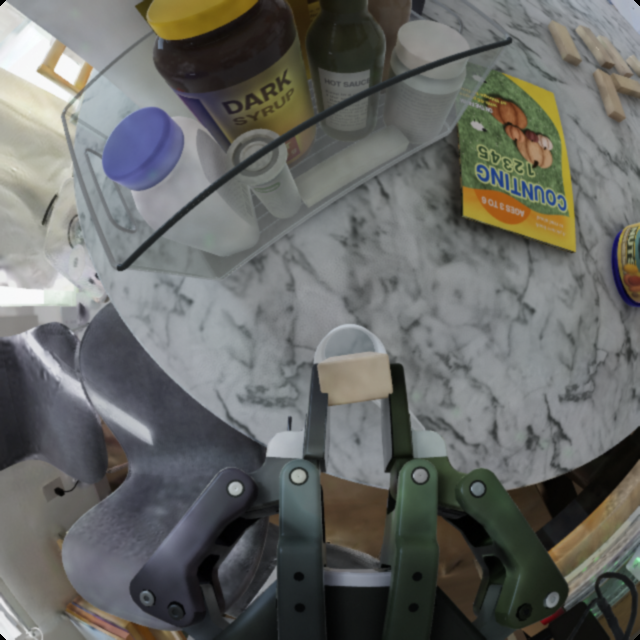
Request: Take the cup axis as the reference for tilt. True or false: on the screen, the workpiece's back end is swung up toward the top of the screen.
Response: True
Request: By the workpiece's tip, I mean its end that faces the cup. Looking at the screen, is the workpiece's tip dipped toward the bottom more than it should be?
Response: Yes
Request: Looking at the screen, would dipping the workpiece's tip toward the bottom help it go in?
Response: No
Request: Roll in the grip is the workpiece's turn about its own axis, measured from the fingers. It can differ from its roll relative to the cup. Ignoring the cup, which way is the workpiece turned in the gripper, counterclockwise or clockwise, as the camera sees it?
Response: It's turned counterclockwise in the gripper.
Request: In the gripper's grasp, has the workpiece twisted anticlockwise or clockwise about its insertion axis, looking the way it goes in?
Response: Anticlockwise
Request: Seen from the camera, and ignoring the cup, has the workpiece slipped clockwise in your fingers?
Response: No
